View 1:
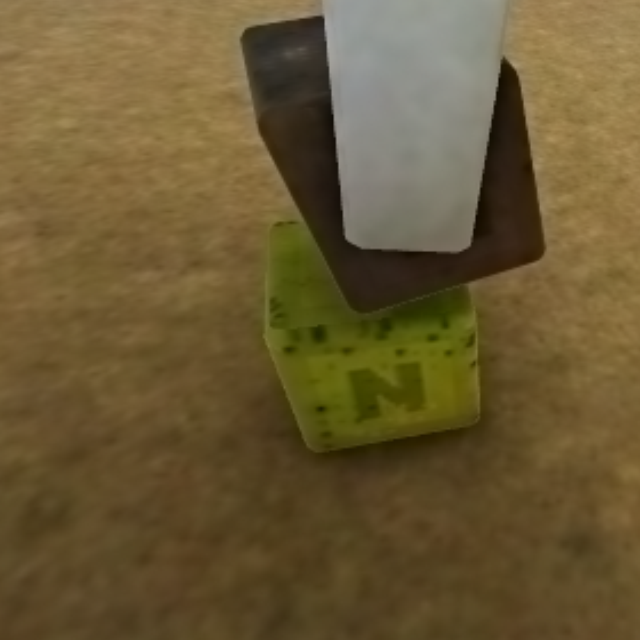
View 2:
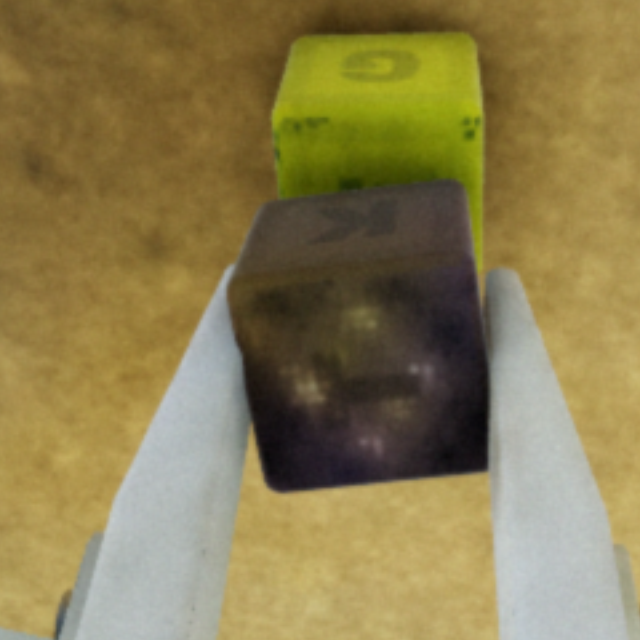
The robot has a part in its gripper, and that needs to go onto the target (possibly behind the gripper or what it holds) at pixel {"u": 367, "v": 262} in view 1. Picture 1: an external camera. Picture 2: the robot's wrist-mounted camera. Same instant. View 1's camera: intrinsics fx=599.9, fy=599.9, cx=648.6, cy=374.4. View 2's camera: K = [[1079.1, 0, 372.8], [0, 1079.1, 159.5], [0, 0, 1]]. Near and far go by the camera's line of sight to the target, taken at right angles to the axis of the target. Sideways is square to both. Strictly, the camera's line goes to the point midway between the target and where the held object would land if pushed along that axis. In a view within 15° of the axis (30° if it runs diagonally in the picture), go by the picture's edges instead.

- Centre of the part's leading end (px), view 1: [433, 238]
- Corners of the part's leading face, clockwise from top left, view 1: [326, 215], [492, 173], [550, 263], [357, 323]
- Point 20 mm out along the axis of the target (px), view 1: [349, 169]
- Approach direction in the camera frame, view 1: [-0.17, 0.68, 0.71]
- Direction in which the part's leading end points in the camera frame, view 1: [0.00, 0.65, 0.76]
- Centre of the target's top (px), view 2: [379, 202]
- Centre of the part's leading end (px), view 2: [374, 280]
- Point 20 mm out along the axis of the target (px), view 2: [374, 266]
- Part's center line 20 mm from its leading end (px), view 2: [369, 332]
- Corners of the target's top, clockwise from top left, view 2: [272, 115], [480, 111], [479, 284], [288, 286]
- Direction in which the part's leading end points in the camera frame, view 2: [0.04, -0.31, 0.95]
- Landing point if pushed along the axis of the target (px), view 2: [375, 263]
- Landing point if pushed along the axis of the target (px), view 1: [435, 260]
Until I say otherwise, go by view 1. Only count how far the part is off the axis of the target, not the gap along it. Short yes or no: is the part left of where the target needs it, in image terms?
No
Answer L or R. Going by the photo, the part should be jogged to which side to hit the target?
L
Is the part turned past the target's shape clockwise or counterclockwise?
counterclockwise
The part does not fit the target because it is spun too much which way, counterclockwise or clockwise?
counterclockwise
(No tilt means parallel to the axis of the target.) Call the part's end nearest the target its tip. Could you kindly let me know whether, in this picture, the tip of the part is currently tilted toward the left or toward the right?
The tip is tilted toward the right.
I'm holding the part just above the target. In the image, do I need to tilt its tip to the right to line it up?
No
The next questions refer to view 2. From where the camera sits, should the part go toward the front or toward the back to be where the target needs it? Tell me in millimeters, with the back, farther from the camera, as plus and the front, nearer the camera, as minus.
-12.9 mm
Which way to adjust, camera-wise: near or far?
Near.
